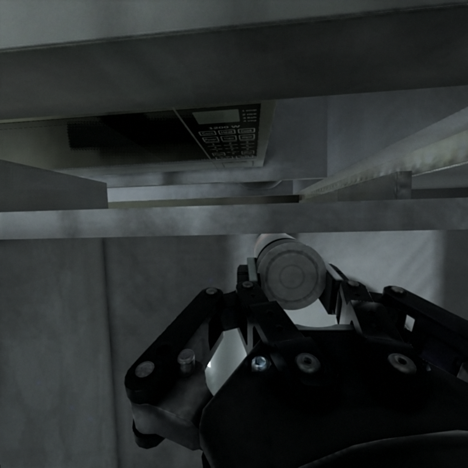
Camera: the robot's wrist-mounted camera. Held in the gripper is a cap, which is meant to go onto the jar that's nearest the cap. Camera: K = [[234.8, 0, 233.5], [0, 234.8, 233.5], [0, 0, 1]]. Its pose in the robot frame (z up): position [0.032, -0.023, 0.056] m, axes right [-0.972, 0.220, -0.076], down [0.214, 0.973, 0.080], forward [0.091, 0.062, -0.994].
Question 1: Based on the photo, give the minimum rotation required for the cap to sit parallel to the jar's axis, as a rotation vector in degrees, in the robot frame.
[3, 2, 0]
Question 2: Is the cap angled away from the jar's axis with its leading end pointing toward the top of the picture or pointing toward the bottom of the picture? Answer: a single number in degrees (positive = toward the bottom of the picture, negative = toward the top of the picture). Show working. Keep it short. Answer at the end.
Leading end at (287, 270)
10 mm back along its center line: (290, 275)
If it were straight, that would be at (289, 274)
The difference has a component of 0.8 px toward the bottom of the picture
At about 1.66 px/mm, that's 0.8 / 1.66 = 0.5 mm
Its tail end leans asin(0.5 / 10) = 3° that way, so its leading end points toward the top of the picture
Answer: -3
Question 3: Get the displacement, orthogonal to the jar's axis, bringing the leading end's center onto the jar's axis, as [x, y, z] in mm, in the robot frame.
[-0.1, 0.2, 0.0]
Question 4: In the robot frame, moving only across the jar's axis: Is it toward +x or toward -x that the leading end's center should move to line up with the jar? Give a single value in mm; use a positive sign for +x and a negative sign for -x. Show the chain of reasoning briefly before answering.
Move to the right ≈ 0.2 mm, along [-0.98, 0.22, 0.00]
Move toward the bottom of the picture ≈ 0.1 mm, along [0.22, 0.98, 0.00]
x: 0.2 × -0.98 + 0.1 × 0.22 = -0.2 mm
Answer: -0.2
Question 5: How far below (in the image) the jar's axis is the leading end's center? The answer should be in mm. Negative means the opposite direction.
-0.1
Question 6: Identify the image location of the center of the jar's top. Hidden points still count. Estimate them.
(285, 267)
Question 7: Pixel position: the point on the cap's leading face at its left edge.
(255, 270)
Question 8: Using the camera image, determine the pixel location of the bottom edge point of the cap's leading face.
(286, 301)
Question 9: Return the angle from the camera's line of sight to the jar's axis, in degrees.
15 deg
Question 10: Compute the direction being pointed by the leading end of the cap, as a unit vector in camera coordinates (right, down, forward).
[0.02, -0.13, 0.99]
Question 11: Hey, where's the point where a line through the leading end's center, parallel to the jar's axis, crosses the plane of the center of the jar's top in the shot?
(285, 267)
